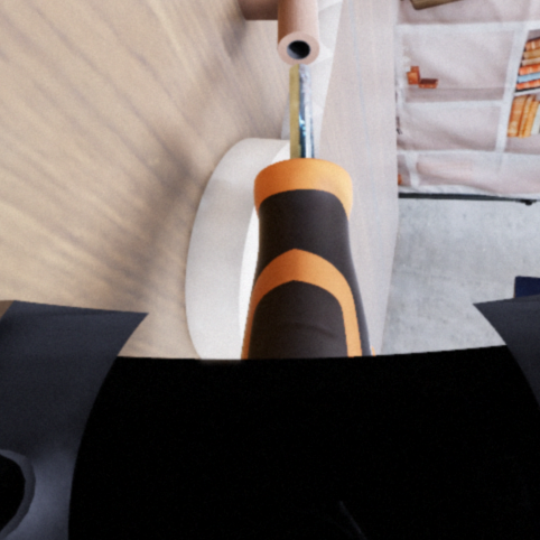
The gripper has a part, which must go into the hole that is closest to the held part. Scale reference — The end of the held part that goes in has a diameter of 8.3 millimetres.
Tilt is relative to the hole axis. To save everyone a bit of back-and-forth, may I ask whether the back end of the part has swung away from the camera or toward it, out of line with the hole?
Away
